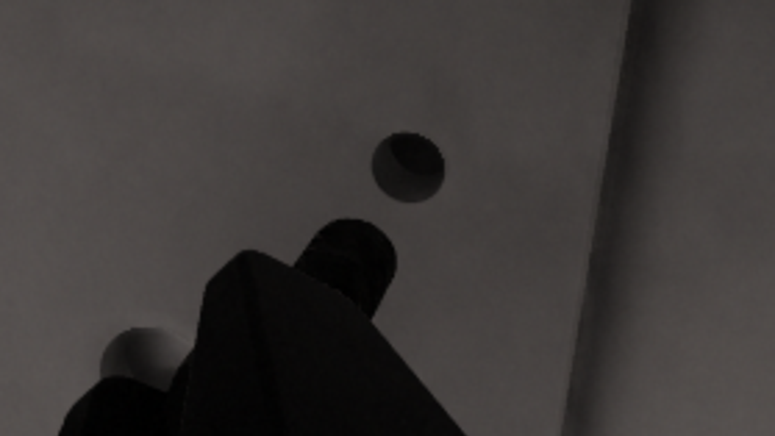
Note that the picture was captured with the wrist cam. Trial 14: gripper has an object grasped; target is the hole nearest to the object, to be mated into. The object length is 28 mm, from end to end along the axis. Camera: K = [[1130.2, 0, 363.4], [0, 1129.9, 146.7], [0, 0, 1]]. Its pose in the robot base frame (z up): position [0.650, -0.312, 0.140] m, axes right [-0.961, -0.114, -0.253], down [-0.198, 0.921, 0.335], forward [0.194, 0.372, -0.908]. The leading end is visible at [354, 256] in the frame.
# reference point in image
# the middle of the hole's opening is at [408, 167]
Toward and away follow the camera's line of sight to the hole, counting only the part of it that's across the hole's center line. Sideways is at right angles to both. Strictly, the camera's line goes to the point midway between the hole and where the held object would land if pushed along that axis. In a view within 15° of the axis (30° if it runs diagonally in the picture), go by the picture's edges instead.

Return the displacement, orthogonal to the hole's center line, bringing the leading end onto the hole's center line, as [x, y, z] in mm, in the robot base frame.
[1.7, 4.1, 0.0]
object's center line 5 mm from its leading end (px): [339, 280]

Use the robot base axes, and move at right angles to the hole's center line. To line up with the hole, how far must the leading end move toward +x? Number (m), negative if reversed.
0.002

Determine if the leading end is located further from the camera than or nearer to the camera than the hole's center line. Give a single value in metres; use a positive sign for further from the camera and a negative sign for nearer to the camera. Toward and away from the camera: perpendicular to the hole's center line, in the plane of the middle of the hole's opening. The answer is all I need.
-0.004

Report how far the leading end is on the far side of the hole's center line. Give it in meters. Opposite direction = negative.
-0.004
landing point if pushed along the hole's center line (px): [426, 139]

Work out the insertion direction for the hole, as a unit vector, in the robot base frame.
[0.00, 0.00, -1.00]

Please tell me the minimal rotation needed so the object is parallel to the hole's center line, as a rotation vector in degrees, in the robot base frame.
[-1, 0, 0]
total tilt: 1°
